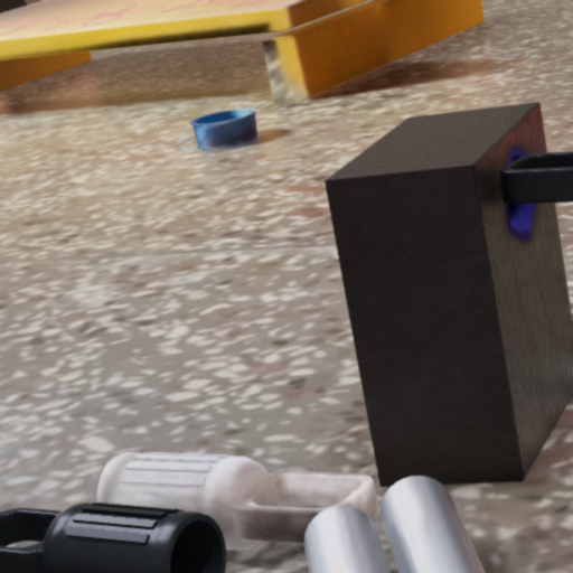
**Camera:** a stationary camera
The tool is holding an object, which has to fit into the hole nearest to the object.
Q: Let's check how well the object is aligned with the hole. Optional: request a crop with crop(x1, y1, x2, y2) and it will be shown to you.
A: crop(353, 40, 573, 260)
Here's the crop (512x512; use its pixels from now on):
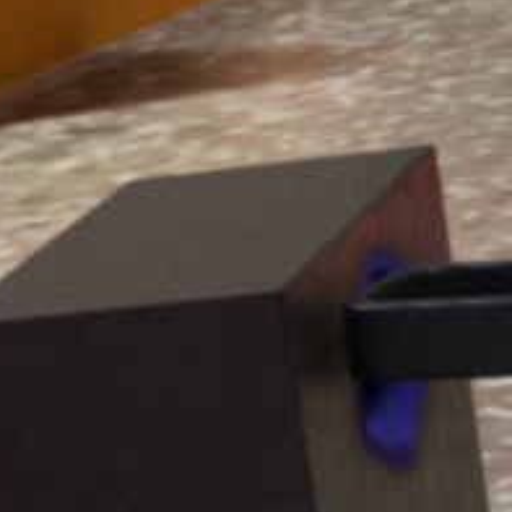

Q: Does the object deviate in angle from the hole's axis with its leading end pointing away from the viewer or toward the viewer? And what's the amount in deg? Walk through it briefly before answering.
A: If it were straight, the object would be seen about 75° from end-on
It's seen about 65° from end-on
Its tail end leans 75 - 65 = 10° toward the viewer, so its leading end points away from the viewer
So: 10° away

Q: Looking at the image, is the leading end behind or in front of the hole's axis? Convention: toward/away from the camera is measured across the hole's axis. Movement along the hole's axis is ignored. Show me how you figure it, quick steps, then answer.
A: Leading end at [369, 323], hole at [389, 358]
Gap along the axis ≈ 2.5 mm
Pushed straight in, it lands at [350, 325]
Its miss has a component of 35.4 px toward the viewer
Scale that way ≈ 1.98 px/mm
Offset = 35.4 / 1.98 = 17.9 mm
So: In front

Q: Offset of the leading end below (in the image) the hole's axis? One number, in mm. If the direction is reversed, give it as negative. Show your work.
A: Leading end at [369, 323], hole at [389, 358]
Gap along the axis ≈ 2.5 mm
Pushed straight in, it lands at [350, 325]
Its miss has a component of 36.9 px toward the top of the picture
Scale that way ≈ 7.6 px/mm
Offset = 36.9 / 7.6 = 4.9 mm
So: -4.9

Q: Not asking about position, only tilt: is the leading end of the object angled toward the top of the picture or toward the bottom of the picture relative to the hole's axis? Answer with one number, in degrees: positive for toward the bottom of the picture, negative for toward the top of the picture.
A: -3

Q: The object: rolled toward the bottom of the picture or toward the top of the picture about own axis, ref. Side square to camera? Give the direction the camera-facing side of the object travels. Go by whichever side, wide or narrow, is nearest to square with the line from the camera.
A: Down
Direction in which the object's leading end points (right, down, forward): [-0.85, 0.01, 0.53]
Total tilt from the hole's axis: 10°
